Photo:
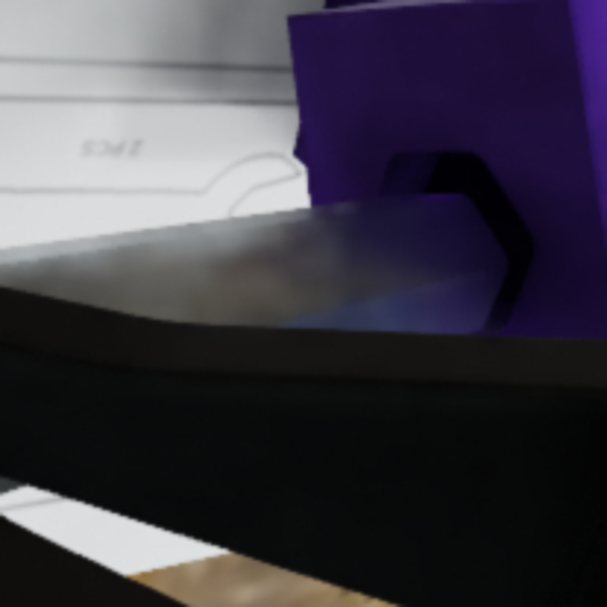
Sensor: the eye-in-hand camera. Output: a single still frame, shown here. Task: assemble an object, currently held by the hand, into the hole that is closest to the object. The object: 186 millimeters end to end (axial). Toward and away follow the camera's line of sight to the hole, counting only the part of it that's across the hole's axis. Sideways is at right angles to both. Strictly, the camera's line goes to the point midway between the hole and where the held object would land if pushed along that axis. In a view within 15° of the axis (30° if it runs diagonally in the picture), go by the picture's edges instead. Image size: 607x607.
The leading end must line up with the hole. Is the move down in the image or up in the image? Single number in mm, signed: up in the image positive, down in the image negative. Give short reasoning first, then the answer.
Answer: Leading end at (440, 261), hole at (446, 239)
Gap along the axis ≈ 3.0 mm
Pushed straight in, it lands at (452, 255)
Its miss has a component of 17.1 px down in the image
Scale that way ≈ 8.46 px/mm
Offset = 17.1 / 8.46 = 2.0 mm
So: 2.0
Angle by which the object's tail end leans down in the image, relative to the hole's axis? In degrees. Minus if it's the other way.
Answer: -5
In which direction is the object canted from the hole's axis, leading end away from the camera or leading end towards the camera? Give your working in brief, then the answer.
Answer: If it were straight, the object would be seen about 33° from end-on
It's seen about 26° from end-on
Its tail end leans 33 - 26 = 7° towards the camera, so its leading end points away from the camera
So: away
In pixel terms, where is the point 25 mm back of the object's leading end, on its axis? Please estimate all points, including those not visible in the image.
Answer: (344, 283)
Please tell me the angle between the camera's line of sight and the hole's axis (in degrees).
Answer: 33
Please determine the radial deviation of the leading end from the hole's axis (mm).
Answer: 2.0
